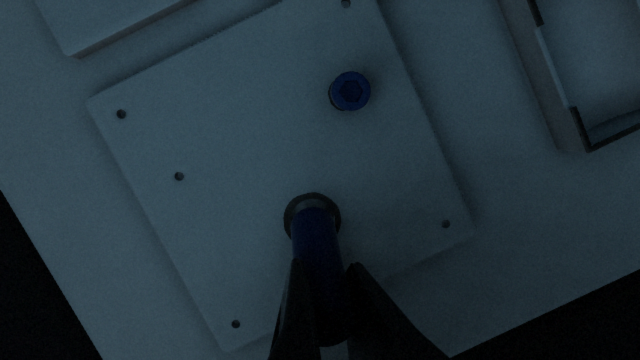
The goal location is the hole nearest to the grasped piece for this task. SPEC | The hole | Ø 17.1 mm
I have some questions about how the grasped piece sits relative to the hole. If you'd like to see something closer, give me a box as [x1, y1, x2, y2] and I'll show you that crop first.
[200, 150, 400, 350]
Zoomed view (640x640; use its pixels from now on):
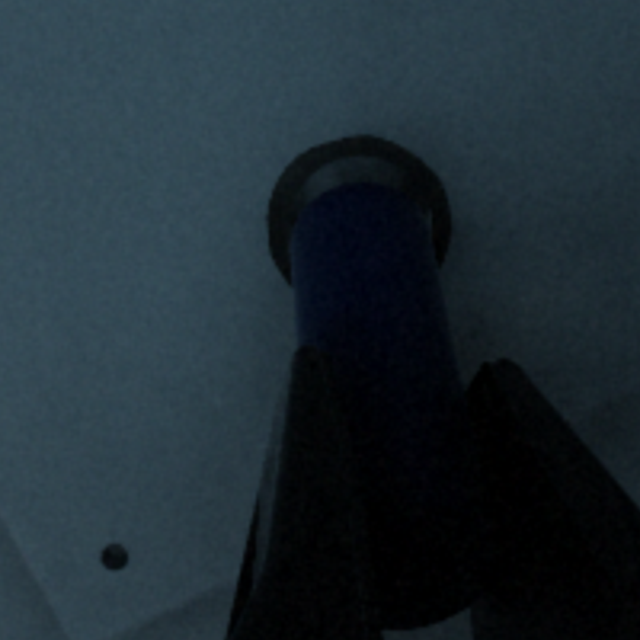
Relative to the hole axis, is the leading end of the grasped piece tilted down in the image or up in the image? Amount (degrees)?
Up, 21°
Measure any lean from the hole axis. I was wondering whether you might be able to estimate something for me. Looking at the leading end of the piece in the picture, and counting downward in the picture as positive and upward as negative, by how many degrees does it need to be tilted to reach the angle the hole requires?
+21°
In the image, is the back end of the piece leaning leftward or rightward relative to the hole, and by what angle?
Rightward, 4°
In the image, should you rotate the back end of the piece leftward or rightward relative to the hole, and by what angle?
Leftward, 4°
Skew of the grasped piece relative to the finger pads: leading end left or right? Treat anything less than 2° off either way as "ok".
ok
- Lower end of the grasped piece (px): [359, 239]
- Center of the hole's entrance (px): [360, 227]
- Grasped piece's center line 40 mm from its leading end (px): [396, 488]
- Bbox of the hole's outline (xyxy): [288, 156, 432, 296]
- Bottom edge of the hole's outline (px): [360, 297]
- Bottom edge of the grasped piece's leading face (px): [357, 296]
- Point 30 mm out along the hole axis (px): [366, 296]
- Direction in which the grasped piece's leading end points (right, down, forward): [-0.10, -0.48, 0.87]
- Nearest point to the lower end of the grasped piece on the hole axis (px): [361, 238]
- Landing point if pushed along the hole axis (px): [358, 227]
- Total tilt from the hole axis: 21°
